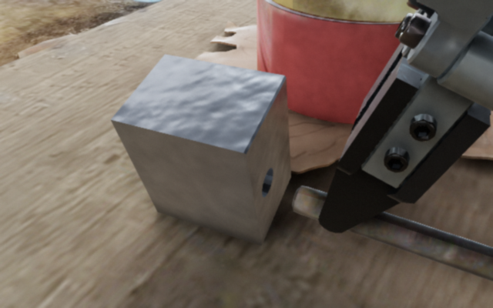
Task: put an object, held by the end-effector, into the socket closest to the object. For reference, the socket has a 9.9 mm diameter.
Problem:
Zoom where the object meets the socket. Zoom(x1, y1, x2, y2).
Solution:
zoom(240, 130, 340, 230)
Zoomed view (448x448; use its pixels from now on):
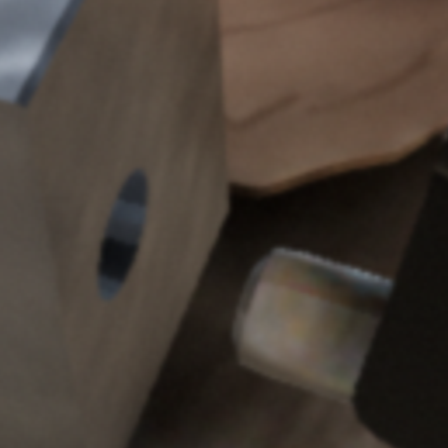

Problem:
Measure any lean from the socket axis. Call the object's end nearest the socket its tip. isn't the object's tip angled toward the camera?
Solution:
yes

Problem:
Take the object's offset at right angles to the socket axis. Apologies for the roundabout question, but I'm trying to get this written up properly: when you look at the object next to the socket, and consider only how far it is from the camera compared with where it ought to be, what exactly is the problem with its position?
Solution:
It's too far from the camera

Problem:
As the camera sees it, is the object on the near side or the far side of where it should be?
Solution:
the far side

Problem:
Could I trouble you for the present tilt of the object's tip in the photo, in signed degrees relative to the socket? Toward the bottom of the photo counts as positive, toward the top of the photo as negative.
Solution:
-3°

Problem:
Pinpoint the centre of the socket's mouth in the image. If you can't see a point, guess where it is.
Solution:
[123, 235]

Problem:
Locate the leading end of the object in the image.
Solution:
[245, 300]

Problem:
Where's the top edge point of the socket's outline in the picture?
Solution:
[141, 168]

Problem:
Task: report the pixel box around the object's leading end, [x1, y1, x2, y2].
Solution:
[224, 243, 266, 358]

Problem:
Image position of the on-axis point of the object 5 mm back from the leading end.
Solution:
[312, 323]

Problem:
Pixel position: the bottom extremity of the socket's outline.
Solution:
[105, 301]

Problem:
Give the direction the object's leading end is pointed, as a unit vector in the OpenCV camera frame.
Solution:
[-0.91, -0.29, 0.28]

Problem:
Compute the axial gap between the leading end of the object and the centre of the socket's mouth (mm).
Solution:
9.3 mm

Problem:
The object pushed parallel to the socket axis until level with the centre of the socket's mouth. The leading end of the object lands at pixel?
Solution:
[125, 267]

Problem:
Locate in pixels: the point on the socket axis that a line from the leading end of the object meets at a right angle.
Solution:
[246, 268]

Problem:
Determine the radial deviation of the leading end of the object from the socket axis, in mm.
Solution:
3.6 mm

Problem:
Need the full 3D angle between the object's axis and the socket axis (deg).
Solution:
5°
